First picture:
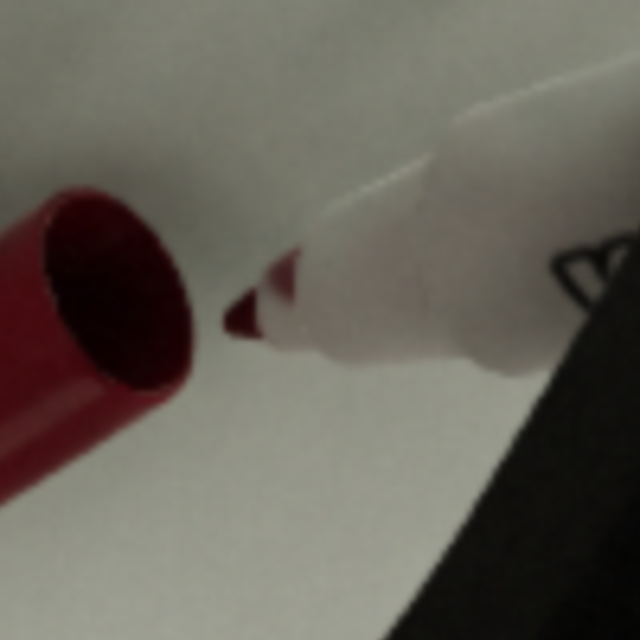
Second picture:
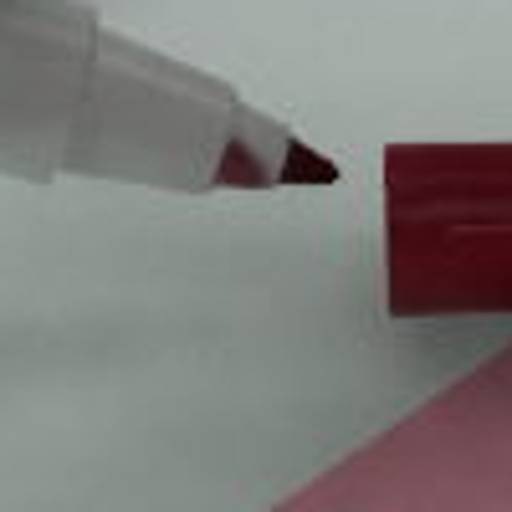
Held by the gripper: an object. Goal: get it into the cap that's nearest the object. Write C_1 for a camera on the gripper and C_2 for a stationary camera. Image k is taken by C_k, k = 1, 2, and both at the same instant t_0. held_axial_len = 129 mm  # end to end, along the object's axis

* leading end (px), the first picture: x=223, y=324
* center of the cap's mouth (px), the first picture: x=120, y=290
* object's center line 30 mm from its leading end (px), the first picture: x=569, y=219
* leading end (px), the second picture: x=342, y=177
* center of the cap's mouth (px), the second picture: x=386, y=231
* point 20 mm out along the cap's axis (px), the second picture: x=161, y=237
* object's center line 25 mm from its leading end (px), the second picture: x=73, y=98
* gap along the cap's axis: 3.9 mm
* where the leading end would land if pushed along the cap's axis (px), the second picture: x=385, y=176
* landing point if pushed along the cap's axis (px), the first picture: x=173, y=357
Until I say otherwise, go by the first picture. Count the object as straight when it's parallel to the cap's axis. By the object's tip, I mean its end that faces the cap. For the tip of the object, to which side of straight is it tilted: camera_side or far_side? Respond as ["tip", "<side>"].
["tip", "far_side"]
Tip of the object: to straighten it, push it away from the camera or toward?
Toward
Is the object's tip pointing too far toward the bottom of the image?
No
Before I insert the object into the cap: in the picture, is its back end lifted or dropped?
Dropped
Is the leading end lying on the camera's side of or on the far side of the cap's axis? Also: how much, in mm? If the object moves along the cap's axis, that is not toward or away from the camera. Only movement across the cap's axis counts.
far side, 1.8 mm
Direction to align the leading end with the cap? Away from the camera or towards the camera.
towards
